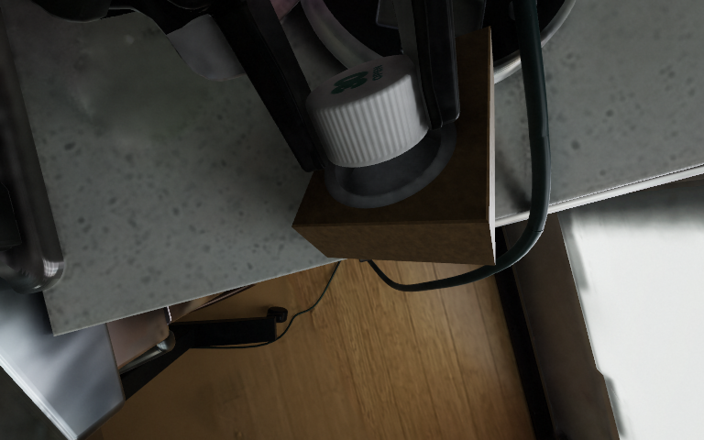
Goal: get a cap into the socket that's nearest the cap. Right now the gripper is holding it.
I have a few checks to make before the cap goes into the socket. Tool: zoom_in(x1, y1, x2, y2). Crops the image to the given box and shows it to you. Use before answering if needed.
zoom_in(270, 10, 490, 230)
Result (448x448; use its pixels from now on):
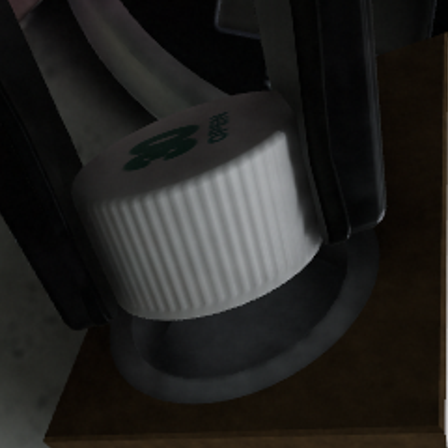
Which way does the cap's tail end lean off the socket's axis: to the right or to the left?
Right
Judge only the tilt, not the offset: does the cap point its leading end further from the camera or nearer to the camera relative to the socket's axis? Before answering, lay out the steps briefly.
If it were straight, the cap would be seen about 55° from end-on
It's seen about 65° from end-on
Its tail end leans 65 - 55 = 10° further from the camera, so its leading end points nearer to the camera
Final answer: Nearer
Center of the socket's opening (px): (231,287)
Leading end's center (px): (214,256)
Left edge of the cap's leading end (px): (115,295)
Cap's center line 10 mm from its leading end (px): (193,187)
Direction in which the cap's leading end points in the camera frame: [0.33, 0.70, 0.63]
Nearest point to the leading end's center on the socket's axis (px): (219,263)
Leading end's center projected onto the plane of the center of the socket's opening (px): (226,280)
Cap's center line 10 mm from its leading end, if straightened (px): (184,197)
